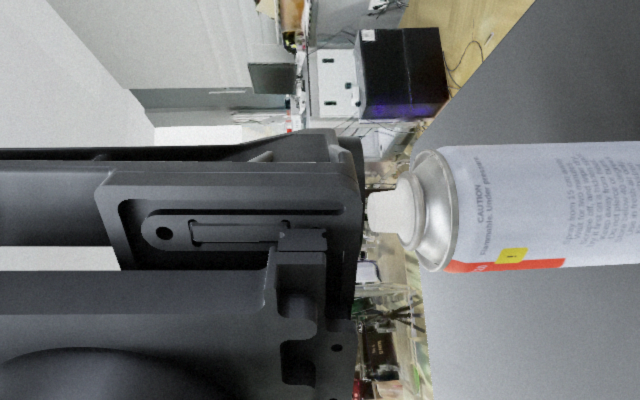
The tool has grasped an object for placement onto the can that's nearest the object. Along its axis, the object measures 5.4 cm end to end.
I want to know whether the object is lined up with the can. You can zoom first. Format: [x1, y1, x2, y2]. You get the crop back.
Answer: [270, 130, 440, 300]
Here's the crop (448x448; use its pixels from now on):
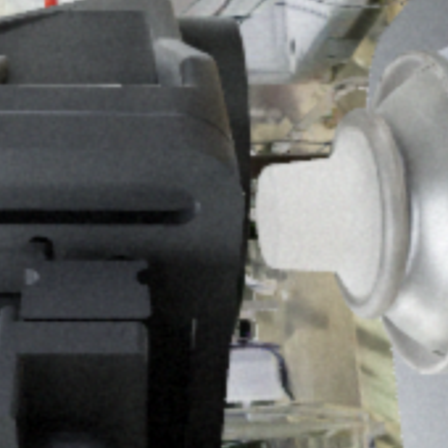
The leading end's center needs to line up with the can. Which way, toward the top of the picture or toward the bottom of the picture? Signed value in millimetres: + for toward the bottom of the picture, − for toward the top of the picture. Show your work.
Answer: Leading end at (228,179), can at (265,217)
Gap along the axis ≈ 4.3 mm
Pushed straight on, it lands at (254,178)
Its miss has a component of 39.8 px toward the top of the picture
Scale that way ≈ 6.27 px/mm
Offset = 39.8 / 6.27 = 6.3 mm
Answer: 6.3
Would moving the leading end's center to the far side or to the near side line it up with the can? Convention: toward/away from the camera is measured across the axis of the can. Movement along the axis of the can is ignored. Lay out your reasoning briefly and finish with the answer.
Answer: Leading end at (228,179), can at (265,217)
Gap along the axis ≈ 4.3 mm
Pushed straight on, it lands at (254,178)
Its miss has a component of 9.8 px to the far side
Scale that way ≈ 1.29 px/mm
Offset = 9.8 / 1.29 = 7.6 mm
Answer: Near side
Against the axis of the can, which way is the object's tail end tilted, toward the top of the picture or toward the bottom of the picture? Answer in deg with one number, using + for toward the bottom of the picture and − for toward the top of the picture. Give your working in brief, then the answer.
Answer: Leading end at (228,179)
10 mm back along its center line: (166,178)
If it were straight, that would be at (167,181)
The difference has a component of 3.1 px toward the top of the picture
At about 6.15 px/mm, that's 3.1 / 6.15 = 0.5 mm
Its tail end leans asin(0.5 / 10) = 3° that way, so its leading end points toward the bottom of the picture
Answer: -3
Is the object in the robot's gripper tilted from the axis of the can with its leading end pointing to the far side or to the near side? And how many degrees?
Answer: 3 deg to the near side
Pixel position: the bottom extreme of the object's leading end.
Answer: (226,339)
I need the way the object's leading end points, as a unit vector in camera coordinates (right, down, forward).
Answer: [1.00, 0.01, 0.02]
